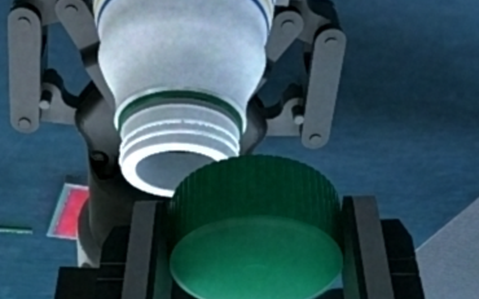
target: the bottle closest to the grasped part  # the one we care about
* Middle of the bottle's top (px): [179, 172]
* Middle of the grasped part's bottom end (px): [253, 211]
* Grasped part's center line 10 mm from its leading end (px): [254, 244]
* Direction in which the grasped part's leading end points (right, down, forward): [0.03, -0.78, 0.63]
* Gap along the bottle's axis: 23 mm
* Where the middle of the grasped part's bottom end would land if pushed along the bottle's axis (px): [251, 130]

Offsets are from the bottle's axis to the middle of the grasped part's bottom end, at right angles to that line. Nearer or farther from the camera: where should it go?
farther

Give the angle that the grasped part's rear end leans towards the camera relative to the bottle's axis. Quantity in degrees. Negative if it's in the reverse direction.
+12.9

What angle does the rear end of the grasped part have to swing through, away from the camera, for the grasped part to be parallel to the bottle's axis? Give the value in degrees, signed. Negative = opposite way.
+12.9
